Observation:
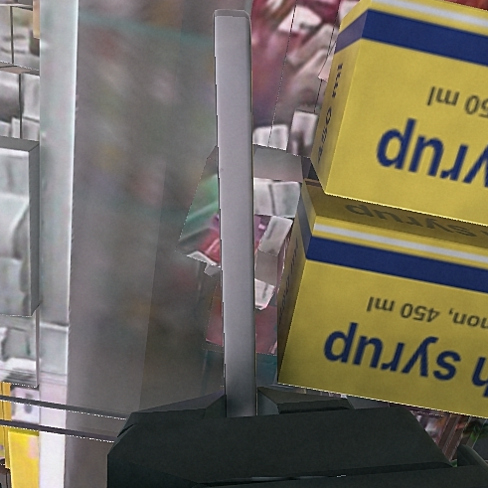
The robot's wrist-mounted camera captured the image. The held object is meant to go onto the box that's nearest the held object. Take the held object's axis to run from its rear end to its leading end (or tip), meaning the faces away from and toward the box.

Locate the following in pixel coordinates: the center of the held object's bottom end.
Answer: [252, 247]

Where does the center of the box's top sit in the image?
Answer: [291, 266]

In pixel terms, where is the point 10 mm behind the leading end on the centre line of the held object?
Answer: [227, 248]

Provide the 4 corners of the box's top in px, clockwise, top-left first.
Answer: [303, 176], [316, 214], [276, 385], [276, 299]

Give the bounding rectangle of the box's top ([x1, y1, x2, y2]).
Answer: [276, 176, 316, 385]

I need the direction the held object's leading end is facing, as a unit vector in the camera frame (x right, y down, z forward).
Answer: [1.00, -0.02, 0.10]

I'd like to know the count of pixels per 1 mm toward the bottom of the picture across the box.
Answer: 2.3

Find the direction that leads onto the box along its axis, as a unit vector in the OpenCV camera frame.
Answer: [0.98, 0.19, 0.06]

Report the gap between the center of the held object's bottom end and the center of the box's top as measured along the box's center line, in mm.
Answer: 18.6 mm

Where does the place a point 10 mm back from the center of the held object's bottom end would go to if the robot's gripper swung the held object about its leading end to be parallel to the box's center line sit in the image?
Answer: [228, 242]

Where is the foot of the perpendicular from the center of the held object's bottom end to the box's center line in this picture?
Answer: [250, 258]

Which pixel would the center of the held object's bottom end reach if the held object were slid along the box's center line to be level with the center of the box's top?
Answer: [297, 255]

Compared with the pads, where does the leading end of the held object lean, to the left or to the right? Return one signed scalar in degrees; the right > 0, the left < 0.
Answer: 90

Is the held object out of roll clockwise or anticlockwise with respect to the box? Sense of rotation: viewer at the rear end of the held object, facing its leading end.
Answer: anticlockwise

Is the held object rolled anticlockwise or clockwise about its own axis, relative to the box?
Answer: anticlockwise

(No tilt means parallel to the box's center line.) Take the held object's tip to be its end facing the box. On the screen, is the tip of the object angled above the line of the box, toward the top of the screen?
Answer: Yes

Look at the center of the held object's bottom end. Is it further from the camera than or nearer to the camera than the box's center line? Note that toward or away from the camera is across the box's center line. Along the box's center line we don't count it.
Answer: nearer

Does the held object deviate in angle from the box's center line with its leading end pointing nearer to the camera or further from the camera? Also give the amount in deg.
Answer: further, 1°
